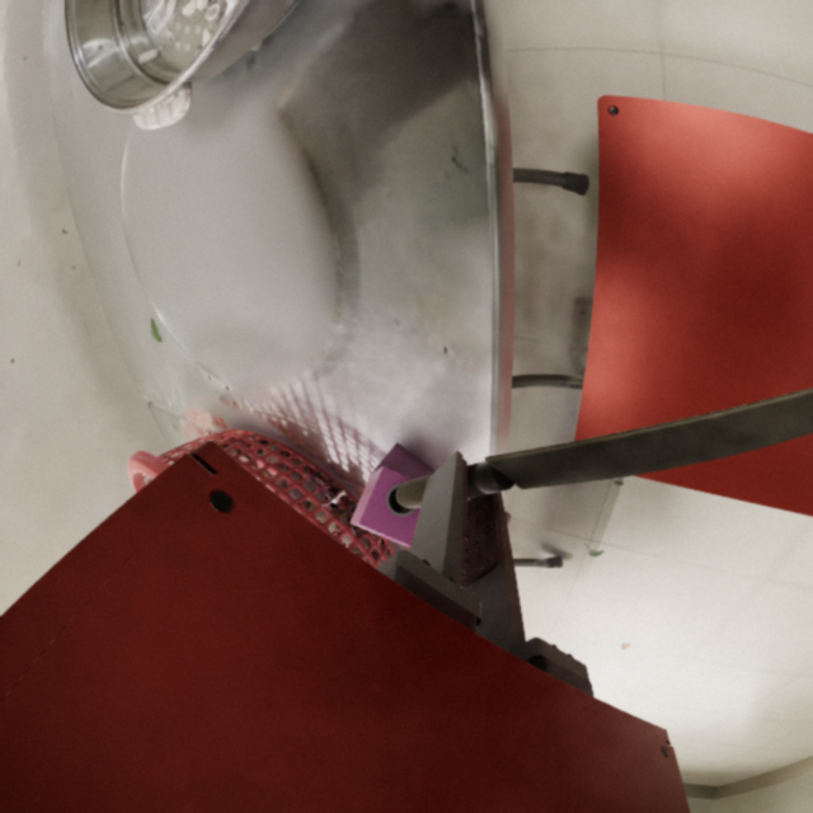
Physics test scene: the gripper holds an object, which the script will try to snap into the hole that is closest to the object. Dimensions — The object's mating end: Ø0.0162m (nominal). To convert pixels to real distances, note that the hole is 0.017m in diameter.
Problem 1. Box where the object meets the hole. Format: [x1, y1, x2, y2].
[350, 430, 480, 560]
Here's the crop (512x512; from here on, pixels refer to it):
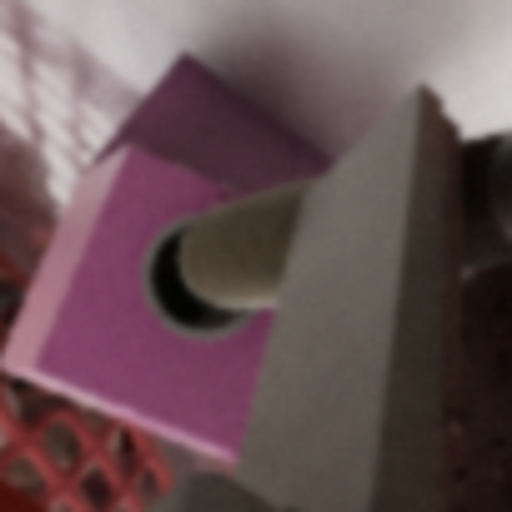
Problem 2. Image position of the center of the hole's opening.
(205, 276)
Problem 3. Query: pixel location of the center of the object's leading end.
(221, 258)
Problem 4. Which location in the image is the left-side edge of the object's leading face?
(176, 257)
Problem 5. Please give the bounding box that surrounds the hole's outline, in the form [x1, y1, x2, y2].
[151, 223, 257, 330]
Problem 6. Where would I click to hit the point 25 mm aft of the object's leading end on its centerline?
(294, 243)
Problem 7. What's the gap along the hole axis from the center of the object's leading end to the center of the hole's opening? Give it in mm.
Can't tell exactly from nearly end-on: probably 6 to 33 mm. A look from the side would help.
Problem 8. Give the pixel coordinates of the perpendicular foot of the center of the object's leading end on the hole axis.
(219, 274)
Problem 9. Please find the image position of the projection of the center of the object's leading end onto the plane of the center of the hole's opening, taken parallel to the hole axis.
(207, 262)
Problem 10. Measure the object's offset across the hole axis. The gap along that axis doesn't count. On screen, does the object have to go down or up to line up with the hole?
Down
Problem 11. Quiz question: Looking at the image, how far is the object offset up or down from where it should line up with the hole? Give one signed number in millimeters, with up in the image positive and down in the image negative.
+2.3 mm
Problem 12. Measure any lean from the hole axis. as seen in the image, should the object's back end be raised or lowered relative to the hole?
it should be lowered.
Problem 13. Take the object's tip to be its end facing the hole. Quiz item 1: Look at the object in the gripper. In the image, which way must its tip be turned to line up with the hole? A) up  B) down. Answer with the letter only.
A
